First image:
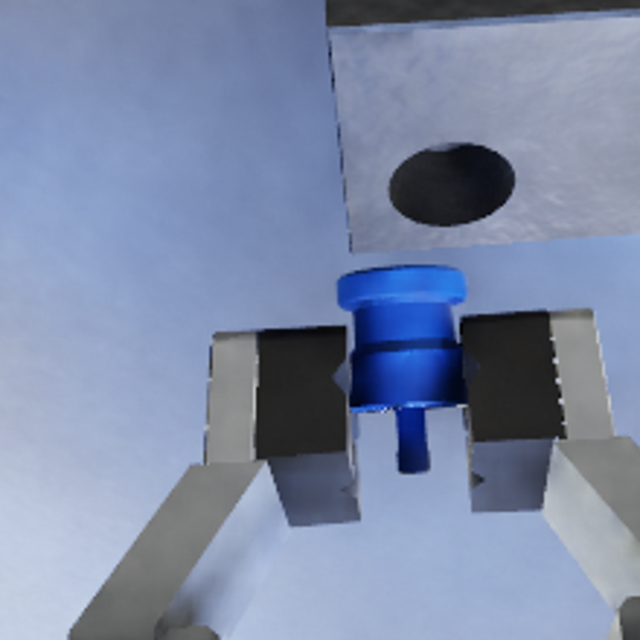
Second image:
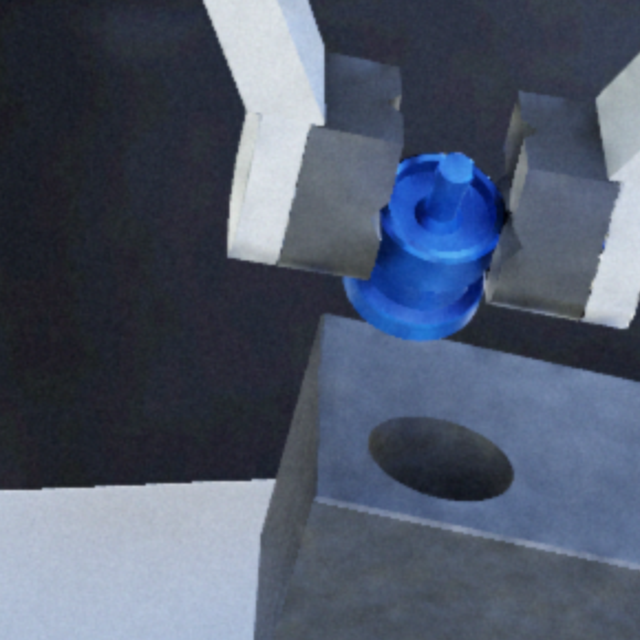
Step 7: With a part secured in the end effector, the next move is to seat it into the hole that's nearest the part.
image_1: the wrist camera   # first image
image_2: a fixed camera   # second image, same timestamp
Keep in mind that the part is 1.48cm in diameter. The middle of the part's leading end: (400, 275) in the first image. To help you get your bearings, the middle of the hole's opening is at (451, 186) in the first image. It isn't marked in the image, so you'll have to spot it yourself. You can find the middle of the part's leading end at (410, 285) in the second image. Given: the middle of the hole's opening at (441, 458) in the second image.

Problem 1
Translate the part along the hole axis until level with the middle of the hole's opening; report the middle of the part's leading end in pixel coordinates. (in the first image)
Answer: (390, 162)
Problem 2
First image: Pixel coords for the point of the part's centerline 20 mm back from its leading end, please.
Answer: (412, 451)
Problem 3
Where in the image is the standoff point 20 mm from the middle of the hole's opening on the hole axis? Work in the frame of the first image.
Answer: (469, 318)
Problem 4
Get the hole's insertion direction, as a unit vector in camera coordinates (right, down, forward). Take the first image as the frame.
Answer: [-0.09, -0.85, 0.52]
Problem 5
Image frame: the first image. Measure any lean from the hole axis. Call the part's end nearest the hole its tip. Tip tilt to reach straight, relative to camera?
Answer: 27° away from the camera.
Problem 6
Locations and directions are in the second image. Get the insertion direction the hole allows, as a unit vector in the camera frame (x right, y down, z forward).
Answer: [-0.24, 0.83, 0.50]
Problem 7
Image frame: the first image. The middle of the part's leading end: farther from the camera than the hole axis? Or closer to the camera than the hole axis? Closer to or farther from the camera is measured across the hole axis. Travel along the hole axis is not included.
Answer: closer
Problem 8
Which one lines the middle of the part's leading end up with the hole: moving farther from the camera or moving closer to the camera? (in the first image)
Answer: farther
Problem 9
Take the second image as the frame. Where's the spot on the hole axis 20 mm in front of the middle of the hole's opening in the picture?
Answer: (489, 300)
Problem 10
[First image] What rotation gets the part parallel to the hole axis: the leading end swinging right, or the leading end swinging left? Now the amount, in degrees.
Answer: left, 3°
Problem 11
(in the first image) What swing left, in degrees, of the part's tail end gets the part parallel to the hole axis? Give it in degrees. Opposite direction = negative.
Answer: -3
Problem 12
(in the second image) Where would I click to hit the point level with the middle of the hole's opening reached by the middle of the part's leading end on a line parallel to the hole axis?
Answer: (372, 417)
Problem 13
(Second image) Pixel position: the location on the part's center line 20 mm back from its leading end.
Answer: (451, 177)
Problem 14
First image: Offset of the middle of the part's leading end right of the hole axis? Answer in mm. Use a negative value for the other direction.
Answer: -7
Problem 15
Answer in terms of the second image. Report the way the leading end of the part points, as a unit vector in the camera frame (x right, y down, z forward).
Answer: [-0.20, 0.51, 0.84]
